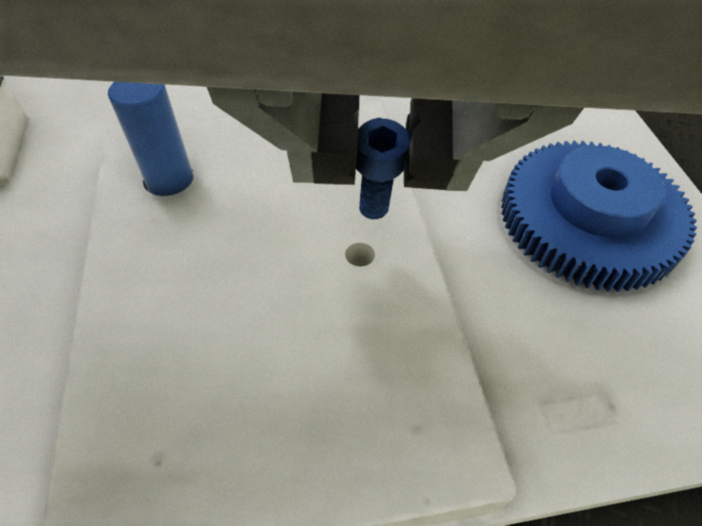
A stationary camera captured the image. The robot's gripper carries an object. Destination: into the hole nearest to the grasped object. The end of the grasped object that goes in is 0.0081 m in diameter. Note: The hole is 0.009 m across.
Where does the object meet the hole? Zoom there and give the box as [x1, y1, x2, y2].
[220, 60, 460, 300]
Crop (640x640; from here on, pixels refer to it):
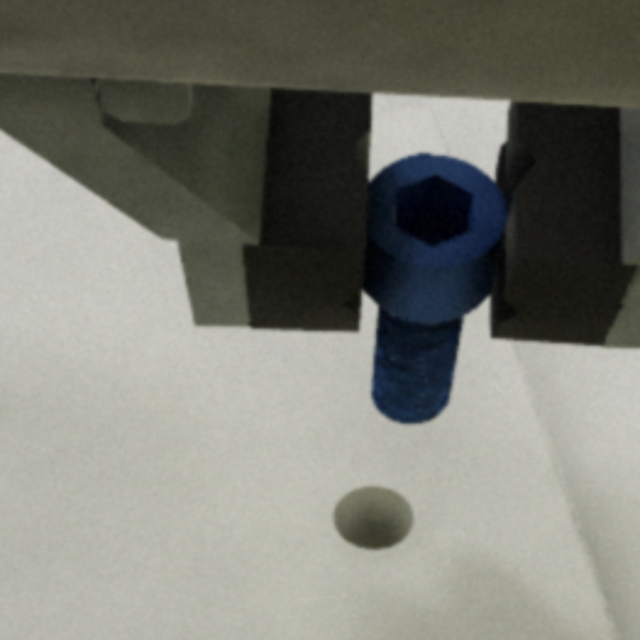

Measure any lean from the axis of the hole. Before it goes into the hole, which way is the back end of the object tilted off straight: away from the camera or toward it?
The back end is tilted 9° toward the camera.

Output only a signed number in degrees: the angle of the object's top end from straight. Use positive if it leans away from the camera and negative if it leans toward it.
-9

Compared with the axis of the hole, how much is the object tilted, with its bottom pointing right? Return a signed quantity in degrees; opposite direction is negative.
-2

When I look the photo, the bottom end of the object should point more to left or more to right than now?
right
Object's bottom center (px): [410, 391]
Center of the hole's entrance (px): [373, 516]
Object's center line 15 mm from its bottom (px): [422, 302]
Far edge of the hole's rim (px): [375, 486]
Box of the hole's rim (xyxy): [334, 486, 413, 548]
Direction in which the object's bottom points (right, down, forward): [-0.03, 0.46, 0.89]
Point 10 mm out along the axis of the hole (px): [375, 460]
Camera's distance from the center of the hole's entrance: 15.9 cm
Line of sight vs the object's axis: 34 deg
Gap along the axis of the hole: 21 mm
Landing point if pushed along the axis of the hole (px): [402, 516]
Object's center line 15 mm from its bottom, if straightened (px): [418, 283]
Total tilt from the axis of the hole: 9 deg
